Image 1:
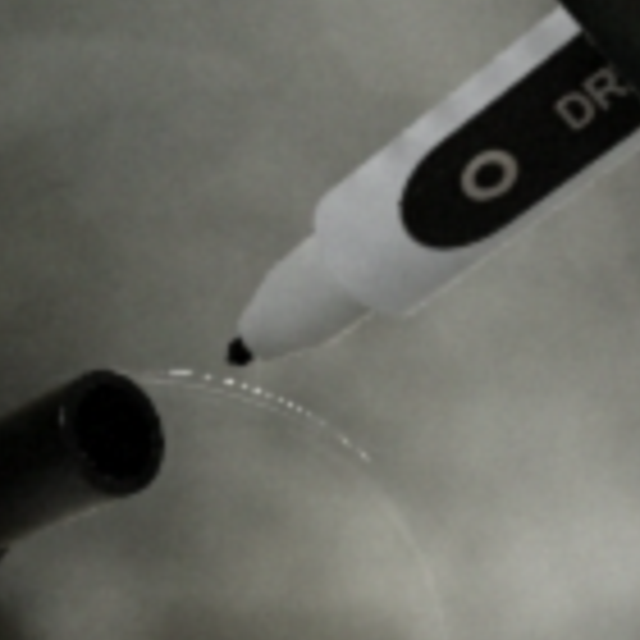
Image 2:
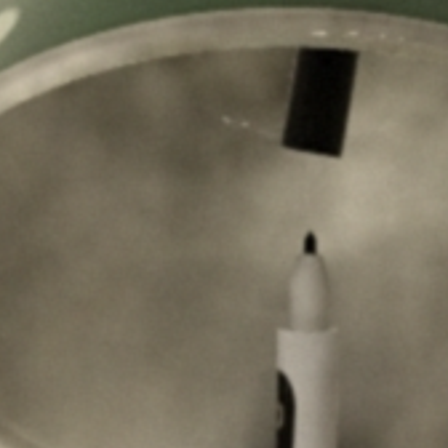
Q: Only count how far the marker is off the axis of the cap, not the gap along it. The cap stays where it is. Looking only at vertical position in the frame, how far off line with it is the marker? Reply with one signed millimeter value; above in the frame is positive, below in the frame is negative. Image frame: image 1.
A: +1.2 mm
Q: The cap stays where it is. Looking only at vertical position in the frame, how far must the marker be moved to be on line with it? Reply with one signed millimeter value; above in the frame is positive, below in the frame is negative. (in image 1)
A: -1.2 mm
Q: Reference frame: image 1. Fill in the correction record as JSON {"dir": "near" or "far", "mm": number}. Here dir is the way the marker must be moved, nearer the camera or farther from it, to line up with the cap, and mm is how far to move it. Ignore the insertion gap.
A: {"dir": "near", "mm": 1.9}
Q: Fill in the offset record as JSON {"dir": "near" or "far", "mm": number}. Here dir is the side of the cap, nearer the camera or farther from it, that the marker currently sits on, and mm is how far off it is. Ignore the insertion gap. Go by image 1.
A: {"dir": "far", "mm": 1.9}
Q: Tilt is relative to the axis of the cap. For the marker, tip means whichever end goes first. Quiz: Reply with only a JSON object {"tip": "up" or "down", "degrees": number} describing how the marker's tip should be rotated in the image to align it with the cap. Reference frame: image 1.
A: {"tip": "up", "degrees": 10}
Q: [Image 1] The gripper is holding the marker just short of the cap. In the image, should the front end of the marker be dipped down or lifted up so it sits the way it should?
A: up
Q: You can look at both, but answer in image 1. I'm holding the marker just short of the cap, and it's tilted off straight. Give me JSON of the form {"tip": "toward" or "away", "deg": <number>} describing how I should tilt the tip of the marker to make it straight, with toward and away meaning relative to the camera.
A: {"tip": "away", "deg": 4}
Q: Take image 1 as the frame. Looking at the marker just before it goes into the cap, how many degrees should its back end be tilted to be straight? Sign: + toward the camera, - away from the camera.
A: +4°
